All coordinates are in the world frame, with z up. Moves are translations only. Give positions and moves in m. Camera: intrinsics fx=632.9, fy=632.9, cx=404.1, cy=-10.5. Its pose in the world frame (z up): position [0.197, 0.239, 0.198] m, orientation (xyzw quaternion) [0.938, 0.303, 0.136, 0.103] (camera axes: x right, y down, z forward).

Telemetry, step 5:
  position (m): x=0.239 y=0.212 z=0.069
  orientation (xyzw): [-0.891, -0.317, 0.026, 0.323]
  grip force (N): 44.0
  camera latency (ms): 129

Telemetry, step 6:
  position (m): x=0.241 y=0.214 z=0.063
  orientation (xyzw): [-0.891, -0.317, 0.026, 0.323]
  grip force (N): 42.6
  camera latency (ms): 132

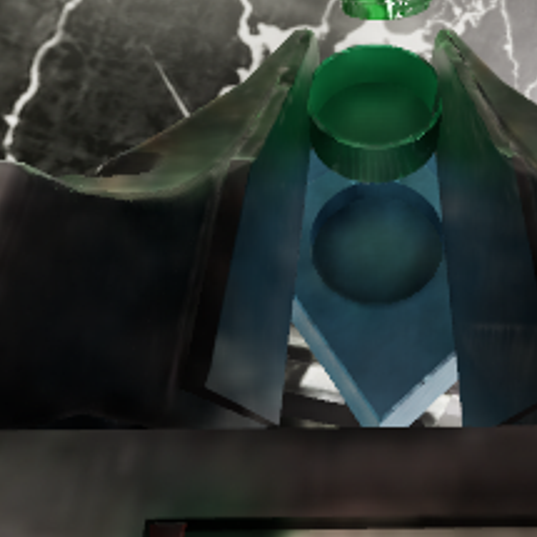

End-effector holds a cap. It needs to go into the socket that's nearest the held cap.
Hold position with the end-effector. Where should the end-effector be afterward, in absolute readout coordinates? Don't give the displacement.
x=0.241 y=0.214 z=0.063

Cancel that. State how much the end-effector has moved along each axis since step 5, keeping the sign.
x=0.002 y=0.002 z=-0.006
